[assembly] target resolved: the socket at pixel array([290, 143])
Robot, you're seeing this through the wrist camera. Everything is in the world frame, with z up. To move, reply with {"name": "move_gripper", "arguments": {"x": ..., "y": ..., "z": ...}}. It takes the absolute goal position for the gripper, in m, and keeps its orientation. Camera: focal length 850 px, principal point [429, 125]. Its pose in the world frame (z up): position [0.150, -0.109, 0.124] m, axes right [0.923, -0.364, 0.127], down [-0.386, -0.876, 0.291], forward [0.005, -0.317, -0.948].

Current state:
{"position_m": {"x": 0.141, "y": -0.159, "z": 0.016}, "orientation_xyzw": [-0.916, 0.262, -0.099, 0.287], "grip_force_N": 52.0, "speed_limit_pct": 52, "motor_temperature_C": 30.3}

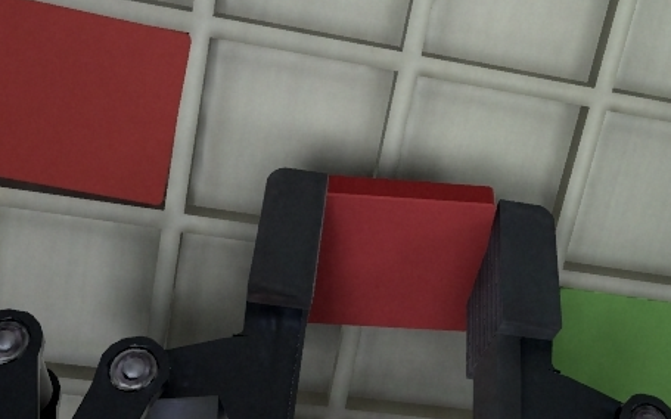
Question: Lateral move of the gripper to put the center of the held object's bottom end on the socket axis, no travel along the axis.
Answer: {"name": "move_gripper", "arguments": {"x": 0.133, "y": -0.141, "z": 0.016}}

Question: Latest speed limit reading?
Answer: 52%
